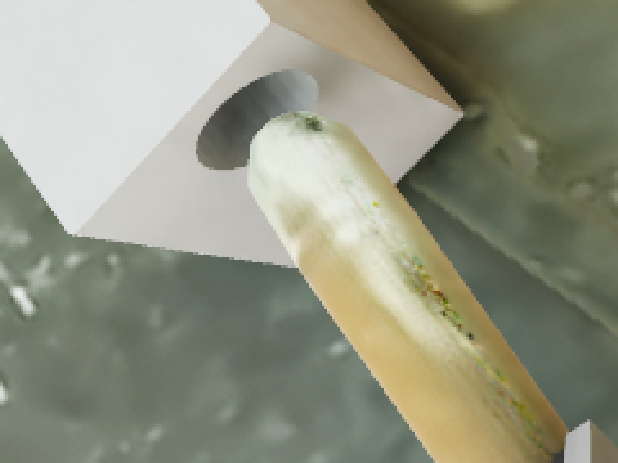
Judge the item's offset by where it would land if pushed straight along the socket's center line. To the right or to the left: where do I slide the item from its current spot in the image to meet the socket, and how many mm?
To the left, 2 mm

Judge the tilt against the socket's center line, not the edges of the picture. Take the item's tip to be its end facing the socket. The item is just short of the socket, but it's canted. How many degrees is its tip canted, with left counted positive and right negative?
-4°

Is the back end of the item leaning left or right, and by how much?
Left, 4°

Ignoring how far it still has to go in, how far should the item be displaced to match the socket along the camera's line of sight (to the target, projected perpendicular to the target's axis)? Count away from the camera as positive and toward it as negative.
+2 mm

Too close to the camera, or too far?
Too close.

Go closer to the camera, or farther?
Farther.
